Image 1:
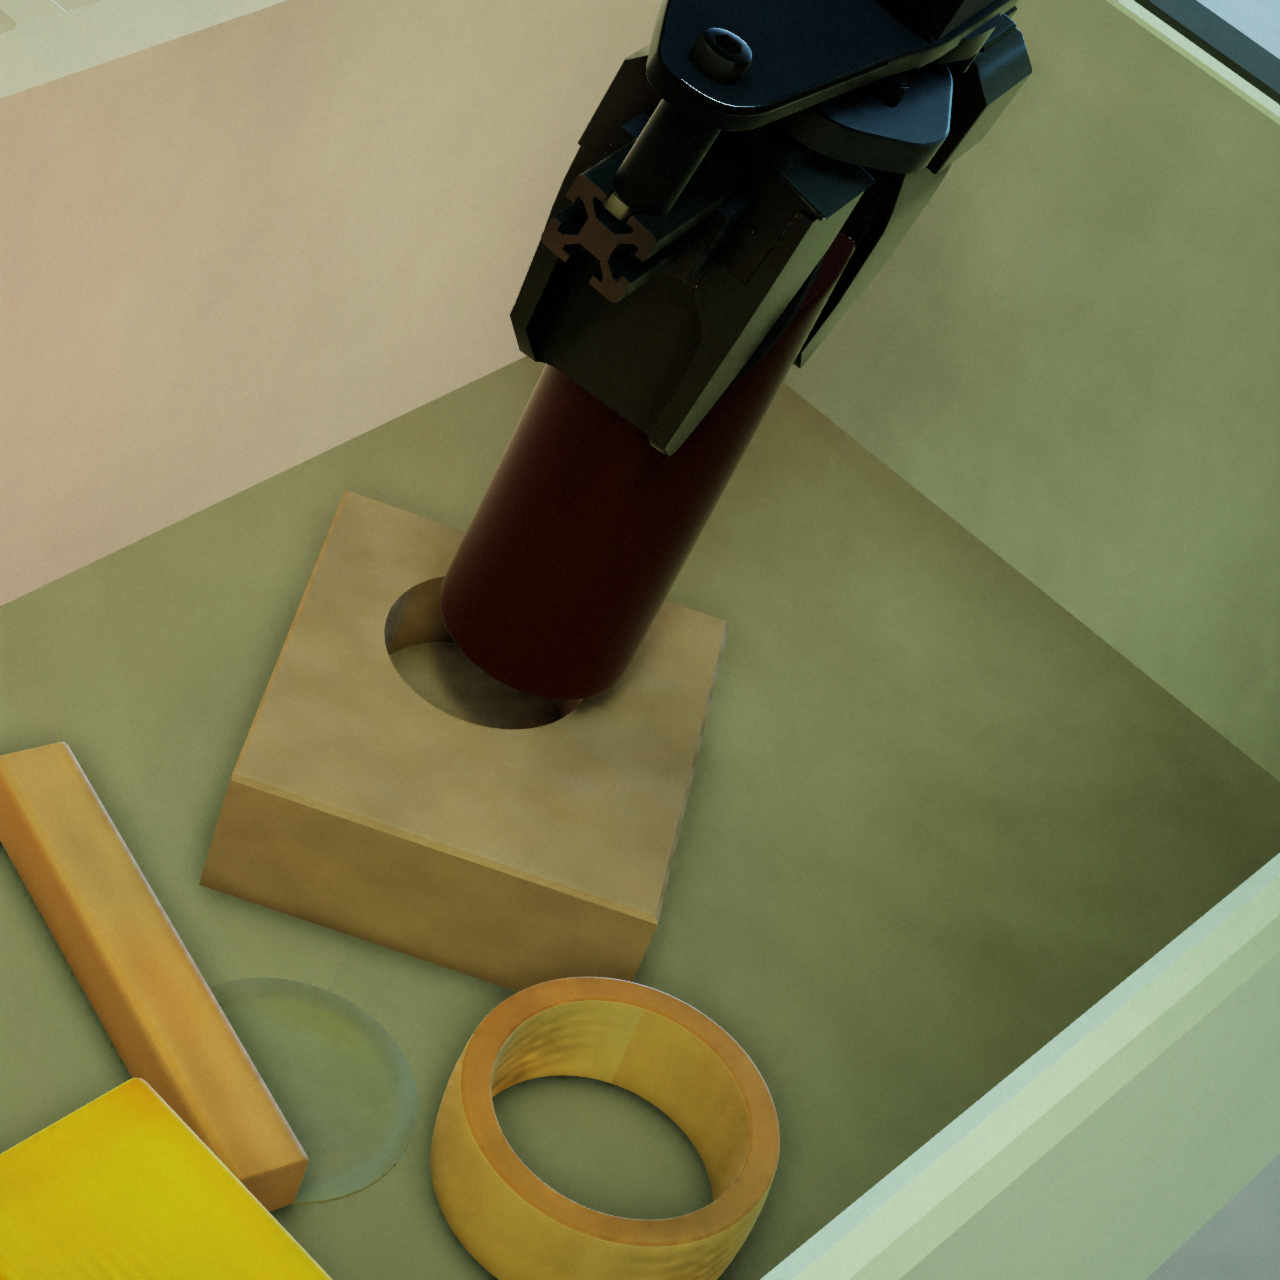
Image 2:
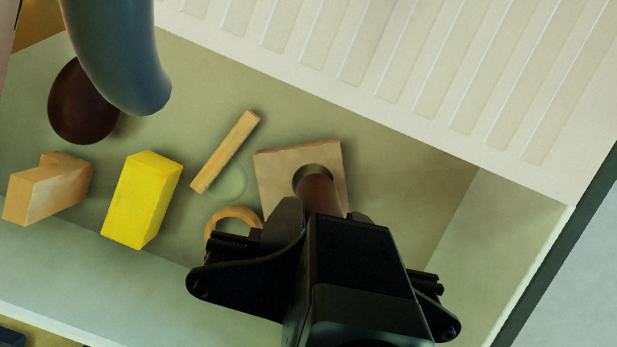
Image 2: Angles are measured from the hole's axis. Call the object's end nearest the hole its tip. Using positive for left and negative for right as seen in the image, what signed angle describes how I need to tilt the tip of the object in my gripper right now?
-2°

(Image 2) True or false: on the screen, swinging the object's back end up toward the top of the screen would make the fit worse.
False

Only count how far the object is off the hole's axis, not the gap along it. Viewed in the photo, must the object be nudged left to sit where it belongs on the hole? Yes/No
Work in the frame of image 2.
Yes

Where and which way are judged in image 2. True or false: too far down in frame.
True

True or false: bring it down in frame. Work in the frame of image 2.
False

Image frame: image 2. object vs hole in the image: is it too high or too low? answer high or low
low
